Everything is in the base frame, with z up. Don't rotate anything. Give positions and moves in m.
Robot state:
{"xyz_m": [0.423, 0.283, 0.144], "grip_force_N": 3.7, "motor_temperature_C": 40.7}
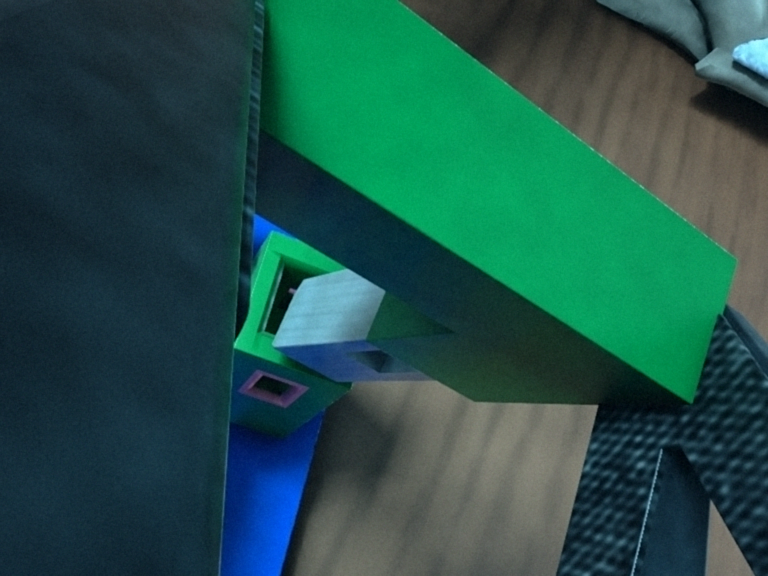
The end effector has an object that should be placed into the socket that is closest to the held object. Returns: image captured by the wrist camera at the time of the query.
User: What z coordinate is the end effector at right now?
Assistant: 0.144 m
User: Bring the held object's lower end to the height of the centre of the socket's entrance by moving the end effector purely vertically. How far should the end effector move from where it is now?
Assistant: [0.000, 0.000, -0.005]
